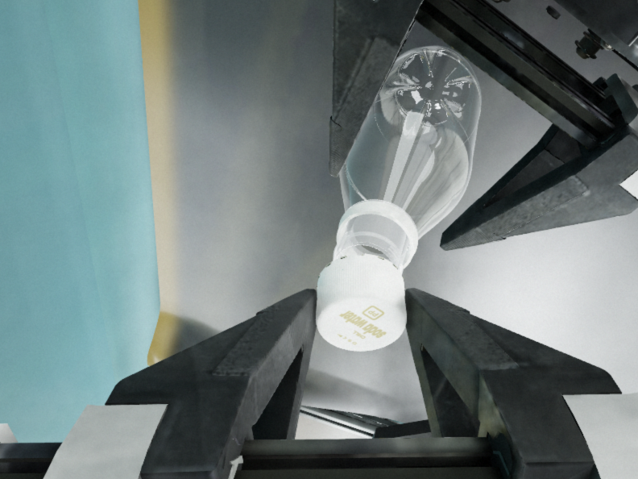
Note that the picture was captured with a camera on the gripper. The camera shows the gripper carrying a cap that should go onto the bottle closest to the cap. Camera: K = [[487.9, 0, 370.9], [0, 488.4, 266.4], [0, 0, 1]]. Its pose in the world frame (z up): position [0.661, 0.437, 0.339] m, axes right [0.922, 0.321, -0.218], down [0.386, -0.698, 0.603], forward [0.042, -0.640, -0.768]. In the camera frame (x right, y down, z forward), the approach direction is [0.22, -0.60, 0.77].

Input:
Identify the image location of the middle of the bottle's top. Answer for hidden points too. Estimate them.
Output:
(365, 270)
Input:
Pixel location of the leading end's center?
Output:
(360, 284)
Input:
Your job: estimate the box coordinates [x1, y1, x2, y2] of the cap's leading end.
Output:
[317, 252, 404, 313]
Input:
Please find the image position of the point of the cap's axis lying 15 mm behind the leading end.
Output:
(361, 318)
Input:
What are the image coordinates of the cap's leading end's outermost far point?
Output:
(350, 312)
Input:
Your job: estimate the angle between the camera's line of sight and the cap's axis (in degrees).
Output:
47°
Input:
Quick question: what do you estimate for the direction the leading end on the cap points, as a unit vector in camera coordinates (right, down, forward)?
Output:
[-0.03, -0.70, 0.71]
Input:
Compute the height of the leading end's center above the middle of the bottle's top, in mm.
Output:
6.3 mm
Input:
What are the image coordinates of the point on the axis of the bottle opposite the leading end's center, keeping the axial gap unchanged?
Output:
(361, 281)
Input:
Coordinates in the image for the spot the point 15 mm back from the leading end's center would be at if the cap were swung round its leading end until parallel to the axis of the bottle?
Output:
(350, 313)
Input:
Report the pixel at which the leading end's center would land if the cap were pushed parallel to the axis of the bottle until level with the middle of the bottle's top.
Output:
(364, 273)
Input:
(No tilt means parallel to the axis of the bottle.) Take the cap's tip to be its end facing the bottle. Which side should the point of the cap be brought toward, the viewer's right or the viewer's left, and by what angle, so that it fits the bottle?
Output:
The viewer's right, 15°
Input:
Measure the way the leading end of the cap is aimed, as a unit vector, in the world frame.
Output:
[-0.26, 0.02, -0.96]
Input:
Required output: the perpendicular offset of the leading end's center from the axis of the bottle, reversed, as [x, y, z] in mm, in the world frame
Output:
[-0.5, 1.6, 0.0]
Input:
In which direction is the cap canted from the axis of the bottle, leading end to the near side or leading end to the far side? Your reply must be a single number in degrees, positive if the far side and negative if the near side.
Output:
-2
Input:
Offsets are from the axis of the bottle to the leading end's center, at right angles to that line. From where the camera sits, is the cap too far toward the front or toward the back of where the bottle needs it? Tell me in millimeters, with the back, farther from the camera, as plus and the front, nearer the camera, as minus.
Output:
+1.6 mm
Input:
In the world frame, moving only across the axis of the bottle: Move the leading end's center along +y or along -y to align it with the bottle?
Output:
+y
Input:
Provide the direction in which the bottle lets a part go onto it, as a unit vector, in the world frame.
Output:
[0.00, 0.00, -1.00]
